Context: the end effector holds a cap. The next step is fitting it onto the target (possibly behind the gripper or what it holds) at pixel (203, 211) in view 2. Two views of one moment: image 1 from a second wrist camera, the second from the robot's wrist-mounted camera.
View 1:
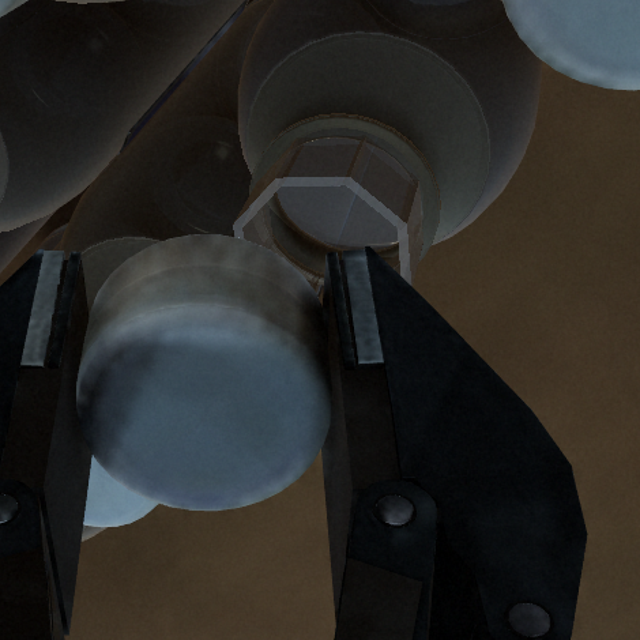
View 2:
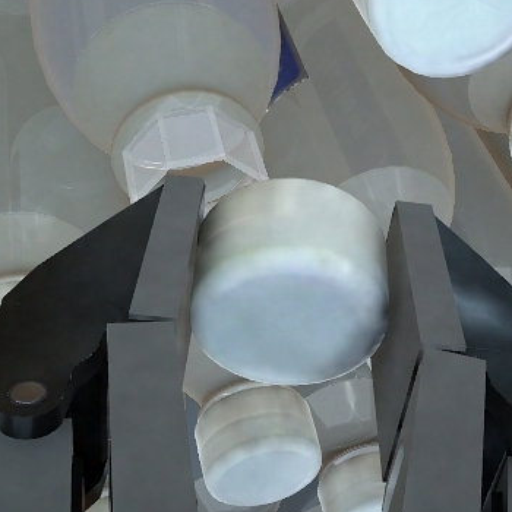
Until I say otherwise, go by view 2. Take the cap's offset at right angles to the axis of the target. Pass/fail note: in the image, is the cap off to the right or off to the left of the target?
Off to the right

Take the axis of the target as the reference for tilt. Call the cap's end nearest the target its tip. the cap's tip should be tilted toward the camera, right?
yes

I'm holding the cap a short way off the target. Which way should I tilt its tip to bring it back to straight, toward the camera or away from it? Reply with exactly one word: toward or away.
toward

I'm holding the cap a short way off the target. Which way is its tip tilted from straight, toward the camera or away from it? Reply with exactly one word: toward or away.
away

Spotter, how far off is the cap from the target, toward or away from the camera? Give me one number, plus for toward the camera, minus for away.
+1.4 mm

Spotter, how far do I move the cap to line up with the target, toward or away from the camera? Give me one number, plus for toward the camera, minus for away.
-1.4 mm

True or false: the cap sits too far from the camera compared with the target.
False

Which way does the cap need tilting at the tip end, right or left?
Left

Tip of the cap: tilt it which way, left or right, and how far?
14° to the left

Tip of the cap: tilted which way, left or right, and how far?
14° to the right
